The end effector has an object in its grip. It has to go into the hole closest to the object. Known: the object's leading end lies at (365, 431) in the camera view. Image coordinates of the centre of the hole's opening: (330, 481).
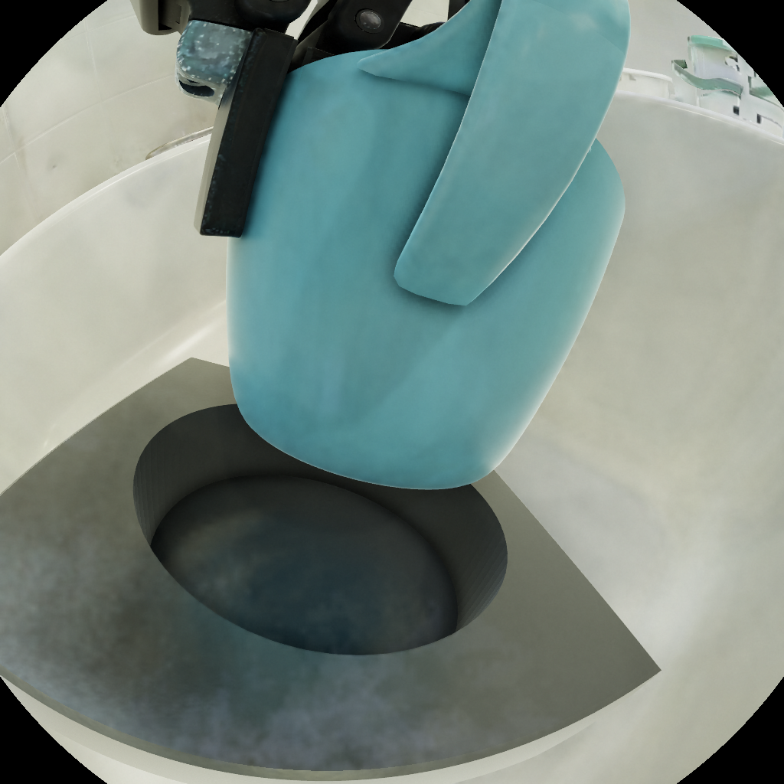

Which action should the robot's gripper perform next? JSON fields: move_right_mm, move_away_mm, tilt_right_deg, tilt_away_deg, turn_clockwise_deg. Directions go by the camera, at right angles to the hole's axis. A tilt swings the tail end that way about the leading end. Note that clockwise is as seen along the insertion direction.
{"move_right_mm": -4.7, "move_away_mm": -17.5, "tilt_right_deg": 3, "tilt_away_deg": -6, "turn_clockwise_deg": 0}
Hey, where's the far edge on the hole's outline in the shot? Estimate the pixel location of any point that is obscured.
(352, 419)
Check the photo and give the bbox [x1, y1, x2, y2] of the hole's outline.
[133, 403, 507, 655]
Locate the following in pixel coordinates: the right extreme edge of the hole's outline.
(500, 523)
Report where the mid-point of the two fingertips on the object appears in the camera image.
(237, 235)
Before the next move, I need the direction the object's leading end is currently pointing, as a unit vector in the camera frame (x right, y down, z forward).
[-0.25, 0.96, 0.14]
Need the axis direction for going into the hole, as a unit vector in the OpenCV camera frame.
[-0.30, 0.92, 0.24]
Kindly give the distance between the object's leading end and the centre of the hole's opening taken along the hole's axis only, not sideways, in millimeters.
6.5 mm
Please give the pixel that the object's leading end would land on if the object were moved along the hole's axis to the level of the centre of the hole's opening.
(358, 453)
